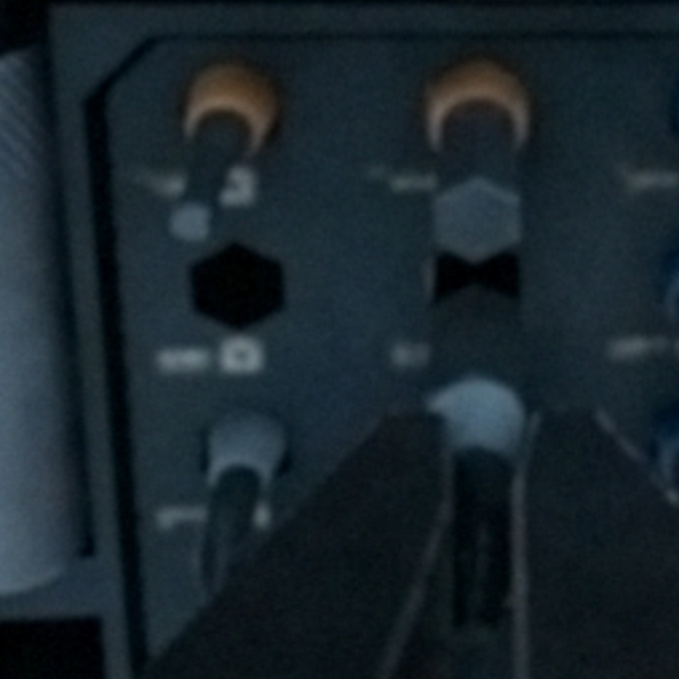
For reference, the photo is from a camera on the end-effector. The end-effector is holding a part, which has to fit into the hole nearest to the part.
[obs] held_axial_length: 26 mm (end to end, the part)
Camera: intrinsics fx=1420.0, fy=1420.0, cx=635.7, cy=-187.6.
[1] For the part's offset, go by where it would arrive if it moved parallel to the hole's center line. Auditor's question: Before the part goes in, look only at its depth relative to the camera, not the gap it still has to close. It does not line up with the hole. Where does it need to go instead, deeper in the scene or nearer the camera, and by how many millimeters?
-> Deeper in the scene, 3.0 mm
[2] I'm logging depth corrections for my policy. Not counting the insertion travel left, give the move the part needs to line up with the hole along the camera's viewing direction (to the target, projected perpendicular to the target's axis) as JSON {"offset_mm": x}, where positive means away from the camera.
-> {"offset_mm": 3.0}
